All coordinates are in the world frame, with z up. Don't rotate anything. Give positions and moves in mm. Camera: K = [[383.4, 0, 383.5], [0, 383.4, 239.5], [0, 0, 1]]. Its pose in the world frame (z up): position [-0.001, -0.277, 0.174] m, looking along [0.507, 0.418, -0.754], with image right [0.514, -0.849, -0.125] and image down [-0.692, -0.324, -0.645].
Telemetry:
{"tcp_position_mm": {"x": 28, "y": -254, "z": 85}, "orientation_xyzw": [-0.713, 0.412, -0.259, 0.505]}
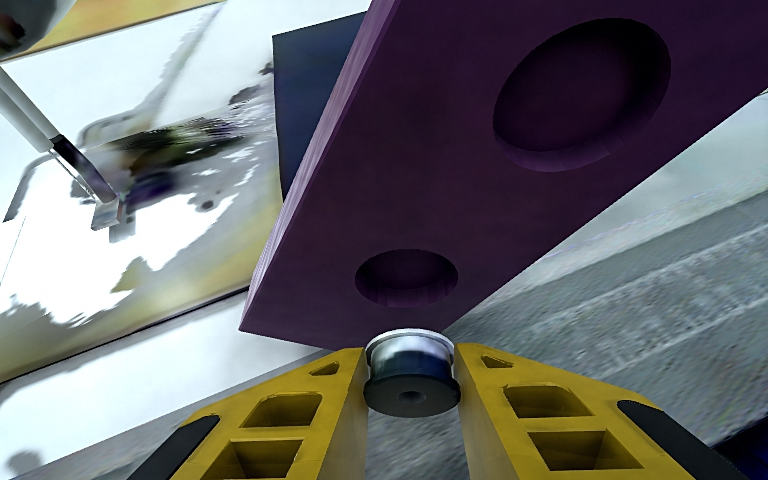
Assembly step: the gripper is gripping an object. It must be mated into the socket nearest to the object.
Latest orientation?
[-0.713, 0.412, -0.259, 0.505]
